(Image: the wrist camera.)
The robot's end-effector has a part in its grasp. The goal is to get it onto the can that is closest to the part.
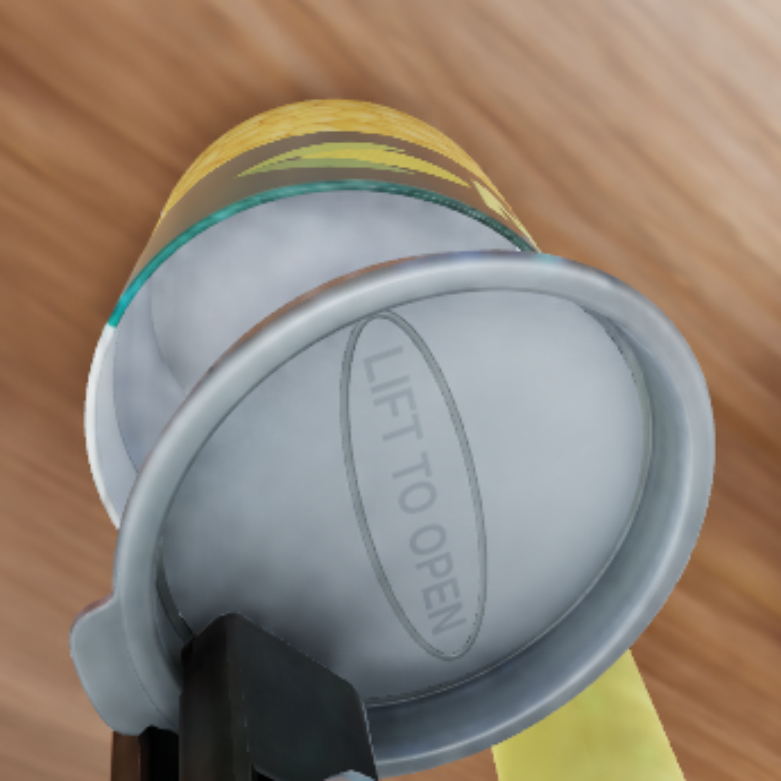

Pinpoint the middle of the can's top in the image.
[348, 426]
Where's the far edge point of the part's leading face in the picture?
[434, 690]
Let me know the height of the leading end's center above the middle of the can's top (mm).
16.4 mm
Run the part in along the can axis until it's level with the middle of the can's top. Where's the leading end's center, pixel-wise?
[405, 425]
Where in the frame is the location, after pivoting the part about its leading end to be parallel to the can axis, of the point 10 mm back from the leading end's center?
[427, 546]
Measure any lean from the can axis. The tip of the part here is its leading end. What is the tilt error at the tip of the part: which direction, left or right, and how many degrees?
Left, 12°
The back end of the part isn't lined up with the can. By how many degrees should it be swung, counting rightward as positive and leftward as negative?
-12°
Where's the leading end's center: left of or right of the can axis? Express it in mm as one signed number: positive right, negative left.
7.1
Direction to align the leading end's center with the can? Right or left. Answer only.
Left
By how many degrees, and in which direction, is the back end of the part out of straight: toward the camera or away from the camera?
6°, away from the camera
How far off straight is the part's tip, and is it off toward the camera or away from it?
6°, toward the camera
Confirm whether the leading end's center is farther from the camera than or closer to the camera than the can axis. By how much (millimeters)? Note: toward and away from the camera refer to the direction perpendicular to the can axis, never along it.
Farther, 0.9 mm
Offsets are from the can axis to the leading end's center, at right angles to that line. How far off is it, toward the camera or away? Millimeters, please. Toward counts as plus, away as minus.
-0.9 mm
